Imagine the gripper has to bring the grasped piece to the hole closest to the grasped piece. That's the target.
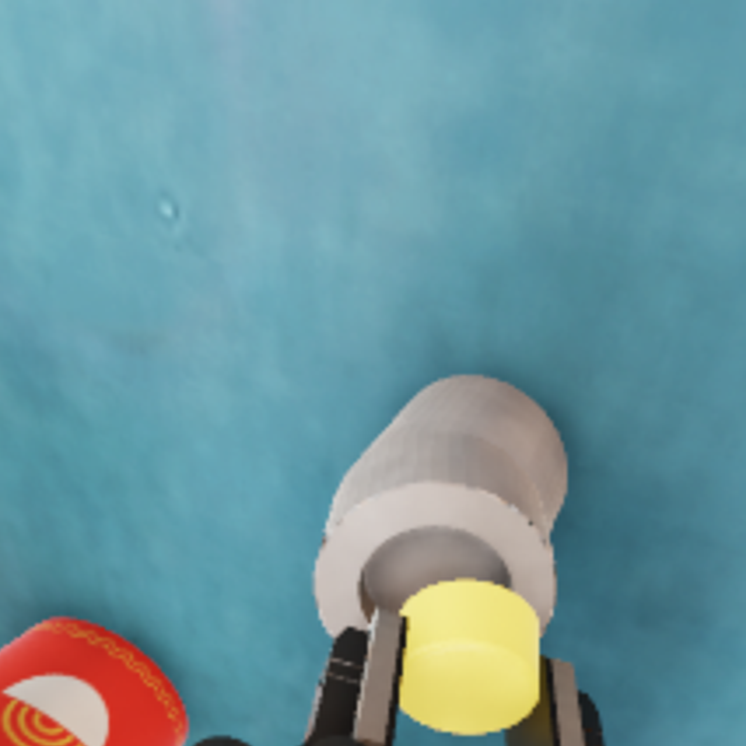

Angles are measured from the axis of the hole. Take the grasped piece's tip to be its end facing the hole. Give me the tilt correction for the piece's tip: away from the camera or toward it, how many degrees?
Away from the camera, 13°
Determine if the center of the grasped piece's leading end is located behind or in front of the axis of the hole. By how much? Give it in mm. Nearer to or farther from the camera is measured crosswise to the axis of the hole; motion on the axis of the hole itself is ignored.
2.0 mm in front
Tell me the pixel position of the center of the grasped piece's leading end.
(468, 630)
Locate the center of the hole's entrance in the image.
(435, 594)
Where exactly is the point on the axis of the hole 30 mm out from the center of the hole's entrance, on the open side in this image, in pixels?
(432, 672)
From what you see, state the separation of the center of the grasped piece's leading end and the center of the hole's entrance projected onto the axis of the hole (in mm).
17.5
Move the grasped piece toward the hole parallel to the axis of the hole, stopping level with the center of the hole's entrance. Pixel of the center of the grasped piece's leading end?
(467, 587)
